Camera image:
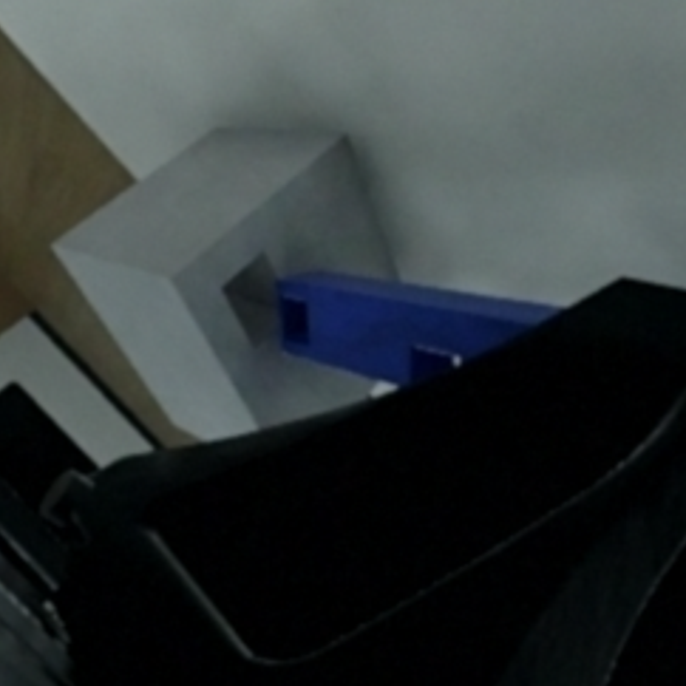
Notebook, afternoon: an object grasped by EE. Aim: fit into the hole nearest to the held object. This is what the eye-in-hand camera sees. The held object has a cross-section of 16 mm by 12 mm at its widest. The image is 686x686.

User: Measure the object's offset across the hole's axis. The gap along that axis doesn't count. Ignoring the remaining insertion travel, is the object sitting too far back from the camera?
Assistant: Yes.

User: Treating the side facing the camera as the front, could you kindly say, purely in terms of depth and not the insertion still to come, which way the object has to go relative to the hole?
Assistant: Toward the front

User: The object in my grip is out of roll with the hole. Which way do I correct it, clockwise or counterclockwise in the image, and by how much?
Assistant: Counterclockwise, by 27°.

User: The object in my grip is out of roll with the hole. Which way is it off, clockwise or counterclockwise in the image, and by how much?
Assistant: Clockwise, by 27°.

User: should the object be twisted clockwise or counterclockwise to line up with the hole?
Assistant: counterclockwise

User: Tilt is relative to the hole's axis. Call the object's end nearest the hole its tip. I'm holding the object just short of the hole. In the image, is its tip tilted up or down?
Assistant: Down

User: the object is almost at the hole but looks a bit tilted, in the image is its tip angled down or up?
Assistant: its tip is angled down.

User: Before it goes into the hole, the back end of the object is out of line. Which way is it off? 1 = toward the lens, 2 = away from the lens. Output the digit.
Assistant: 1
